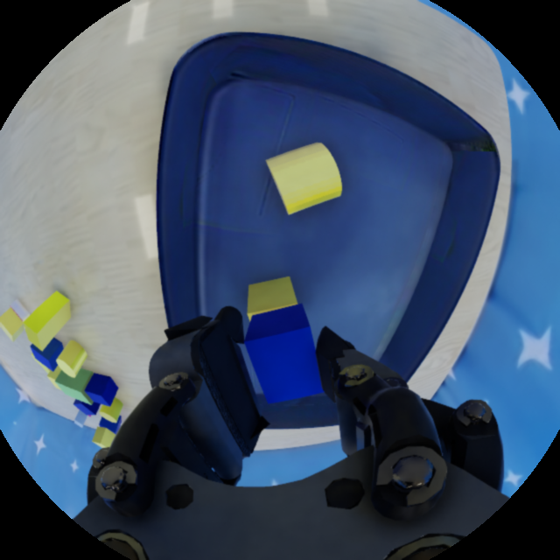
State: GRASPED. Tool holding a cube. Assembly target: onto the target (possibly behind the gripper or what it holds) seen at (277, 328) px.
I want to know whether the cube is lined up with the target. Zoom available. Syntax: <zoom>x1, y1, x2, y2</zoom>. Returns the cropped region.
<zoom>210, 230, 370, 390</zoom>
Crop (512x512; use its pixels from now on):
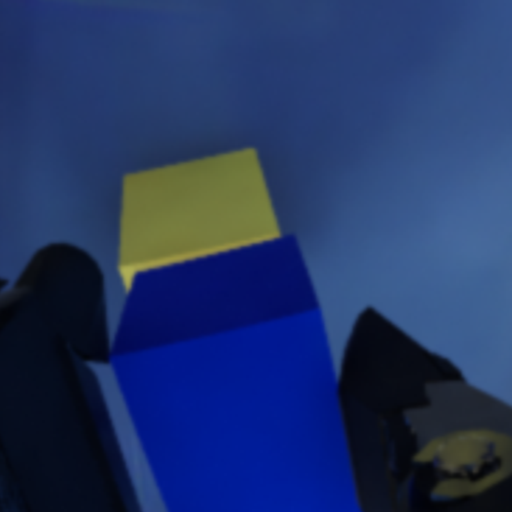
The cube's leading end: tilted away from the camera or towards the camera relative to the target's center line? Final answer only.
Away
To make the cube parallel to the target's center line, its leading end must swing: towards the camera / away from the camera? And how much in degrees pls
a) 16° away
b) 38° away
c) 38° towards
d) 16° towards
d
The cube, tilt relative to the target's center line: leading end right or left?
Right
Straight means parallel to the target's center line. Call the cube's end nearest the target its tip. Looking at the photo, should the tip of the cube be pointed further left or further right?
It should be pointed further left.
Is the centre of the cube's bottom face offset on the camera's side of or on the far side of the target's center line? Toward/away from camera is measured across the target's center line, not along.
Far side
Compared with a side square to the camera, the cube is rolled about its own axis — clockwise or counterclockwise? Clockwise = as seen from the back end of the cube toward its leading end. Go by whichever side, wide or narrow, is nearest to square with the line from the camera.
Counterclockwise
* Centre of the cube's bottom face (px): (240, 346)
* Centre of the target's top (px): (216, 314)
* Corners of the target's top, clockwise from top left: (118, 267), (281, 232), (303, 353), (160, 382)
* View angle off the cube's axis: 27°
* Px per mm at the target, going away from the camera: 4.3
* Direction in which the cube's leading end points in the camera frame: [-0.01, -0.20, 0.98]
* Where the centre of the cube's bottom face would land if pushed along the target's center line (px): (236, 321)
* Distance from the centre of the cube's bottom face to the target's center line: 4.1 mm
